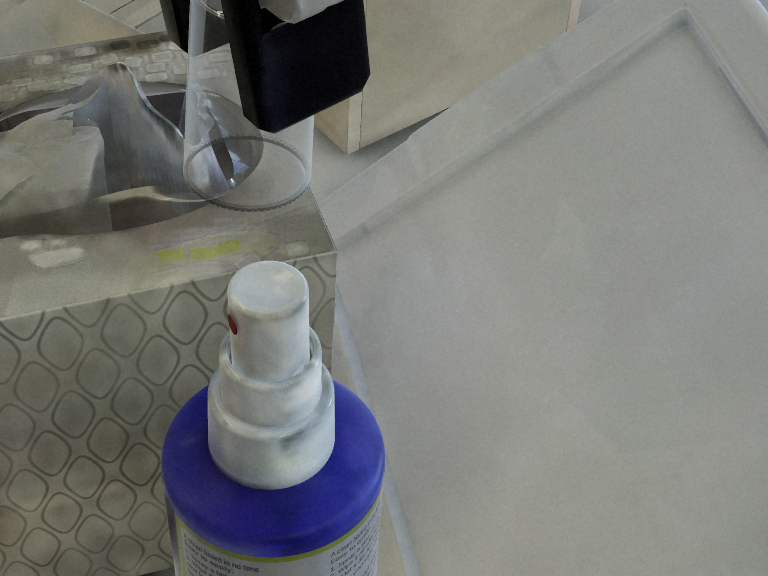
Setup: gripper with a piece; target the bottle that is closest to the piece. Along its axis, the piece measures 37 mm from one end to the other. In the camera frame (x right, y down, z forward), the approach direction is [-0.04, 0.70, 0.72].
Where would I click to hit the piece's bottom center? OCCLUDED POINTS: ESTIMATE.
(247, 173)

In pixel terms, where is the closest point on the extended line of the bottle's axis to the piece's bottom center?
(264, 173)

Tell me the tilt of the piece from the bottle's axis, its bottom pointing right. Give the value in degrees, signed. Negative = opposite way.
-4

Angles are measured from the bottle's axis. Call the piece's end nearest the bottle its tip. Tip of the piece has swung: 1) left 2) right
1

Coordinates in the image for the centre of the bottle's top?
(267, 286)

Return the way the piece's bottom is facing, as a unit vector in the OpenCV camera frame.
[-0.10, 0.75, 0.65]

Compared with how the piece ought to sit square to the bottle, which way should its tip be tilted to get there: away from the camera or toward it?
Away from the camera

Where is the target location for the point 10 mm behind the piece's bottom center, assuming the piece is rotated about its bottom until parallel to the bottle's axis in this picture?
(245, 130)

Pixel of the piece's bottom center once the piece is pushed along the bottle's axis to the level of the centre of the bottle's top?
(252, 286)
